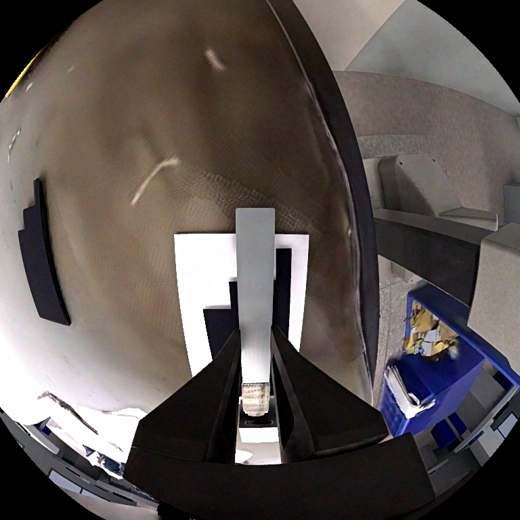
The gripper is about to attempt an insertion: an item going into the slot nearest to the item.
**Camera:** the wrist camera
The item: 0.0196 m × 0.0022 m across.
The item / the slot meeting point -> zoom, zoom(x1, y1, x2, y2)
zoom(200, 340, 300, 440)
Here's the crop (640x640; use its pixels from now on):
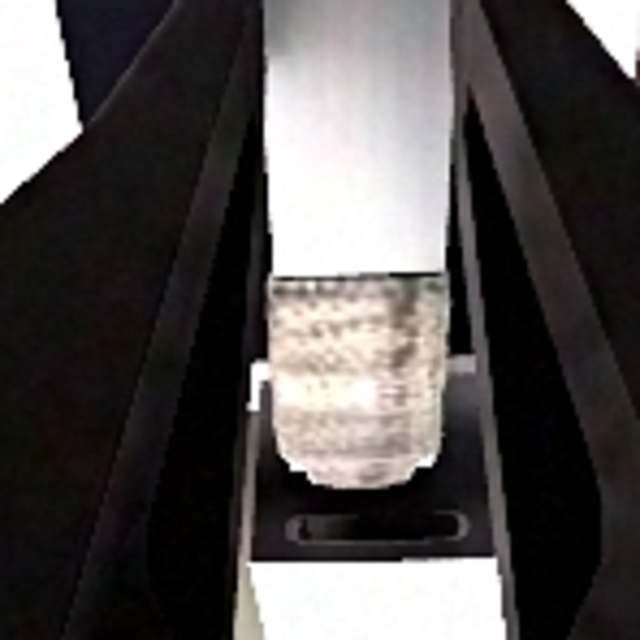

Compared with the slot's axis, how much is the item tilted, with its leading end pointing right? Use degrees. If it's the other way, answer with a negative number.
-2

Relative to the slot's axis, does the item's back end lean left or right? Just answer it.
Right

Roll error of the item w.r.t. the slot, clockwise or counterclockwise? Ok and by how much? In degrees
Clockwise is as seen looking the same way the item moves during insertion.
2 degrees counterclockwise

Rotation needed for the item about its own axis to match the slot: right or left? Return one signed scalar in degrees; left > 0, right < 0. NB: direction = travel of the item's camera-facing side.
2

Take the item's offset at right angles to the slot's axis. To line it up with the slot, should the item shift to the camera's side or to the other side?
the other side

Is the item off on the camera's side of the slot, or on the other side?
the camera's side
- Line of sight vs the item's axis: 31 degrees
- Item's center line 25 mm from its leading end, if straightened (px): [352, 373]
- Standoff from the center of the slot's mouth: 16.3 mm
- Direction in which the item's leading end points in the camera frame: [-0.01, 0.96, 0.29]
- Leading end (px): [360, 481]
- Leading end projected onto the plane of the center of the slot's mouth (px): [364, 539]
